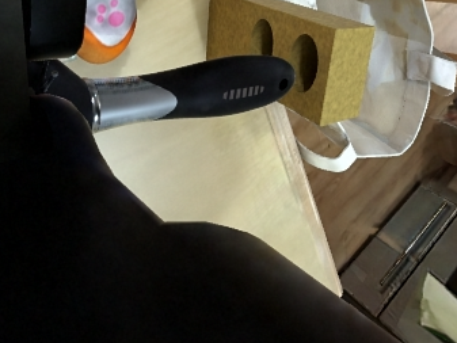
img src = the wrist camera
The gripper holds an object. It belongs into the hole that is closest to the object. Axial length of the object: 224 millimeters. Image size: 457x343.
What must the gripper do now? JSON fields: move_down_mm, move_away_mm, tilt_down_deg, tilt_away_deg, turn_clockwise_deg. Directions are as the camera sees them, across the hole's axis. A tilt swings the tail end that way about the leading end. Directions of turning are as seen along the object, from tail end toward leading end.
{"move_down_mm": -6.4, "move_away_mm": -1.7, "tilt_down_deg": 0, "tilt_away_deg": 2, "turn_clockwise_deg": 0}
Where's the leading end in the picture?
(293, 76)
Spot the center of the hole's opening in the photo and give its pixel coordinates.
(302, 63)
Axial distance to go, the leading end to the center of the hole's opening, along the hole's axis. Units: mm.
7 mm
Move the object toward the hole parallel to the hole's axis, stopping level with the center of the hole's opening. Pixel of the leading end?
(302, 75)
